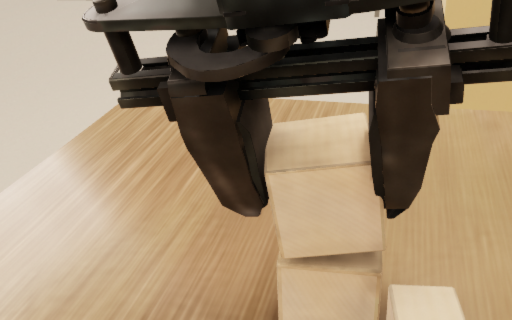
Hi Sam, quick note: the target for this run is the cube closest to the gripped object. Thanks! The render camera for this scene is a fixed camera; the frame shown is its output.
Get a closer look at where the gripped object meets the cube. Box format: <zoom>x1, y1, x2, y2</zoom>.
<zoom>210, 60, 460, 310</zoom>
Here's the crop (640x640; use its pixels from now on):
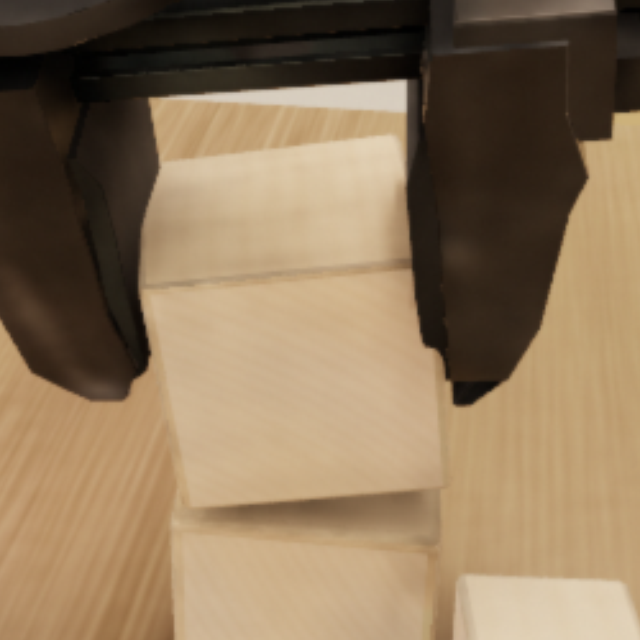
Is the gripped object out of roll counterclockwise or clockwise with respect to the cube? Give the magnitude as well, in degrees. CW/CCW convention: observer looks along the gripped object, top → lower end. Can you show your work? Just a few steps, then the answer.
Across its lower end, its midline runs from [177, 432] to [432, 406]
Matched to the cube, that would run from [178, 421] to [433, 417]
So it's rolled about 8° counterclockwise
Answer: 8° counterclockwise
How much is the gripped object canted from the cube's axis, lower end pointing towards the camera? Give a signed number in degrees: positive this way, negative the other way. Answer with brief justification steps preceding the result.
Lower end at [303, 419]
20 mm back along its center line: [287, 281]
If it were straight, that would be at [306, 275]
The difference has a component of 5.9 px closer to the camera
At about 4.18 px/mm, that's 5.9 / 4.18 = 1.4 mm
Its top leans asin(1.4 / 20) = 4° that way, so its lower end points farther from the camera
Answer: -4
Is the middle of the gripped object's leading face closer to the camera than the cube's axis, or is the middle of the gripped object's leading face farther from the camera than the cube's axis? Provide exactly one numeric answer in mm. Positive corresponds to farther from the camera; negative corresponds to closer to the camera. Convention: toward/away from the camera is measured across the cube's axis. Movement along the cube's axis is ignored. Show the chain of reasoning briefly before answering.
Lower end at [303, 419], cube at [310, 457]
Gap along the axis ≈ 5.4 mm
Pushed straight on, it lands at [302, 456]
Its miss has a component of 0.9 px farther from the camera
Scale that way ≈ 4.8 px/mm
Offset = 0.9 / 4.8 = 0.2 mm
Answer: 0.2
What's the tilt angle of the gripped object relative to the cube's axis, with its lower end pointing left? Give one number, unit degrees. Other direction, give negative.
-6
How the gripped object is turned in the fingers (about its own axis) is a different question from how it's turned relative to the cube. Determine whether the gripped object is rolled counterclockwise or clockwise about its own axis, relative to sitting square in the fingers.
counterclockwise
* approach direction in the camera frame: [0.05, 0.89, 0.46]
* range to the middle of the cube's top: 17.4 cm
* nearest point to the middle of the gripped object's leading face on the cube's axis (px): [310, 420]
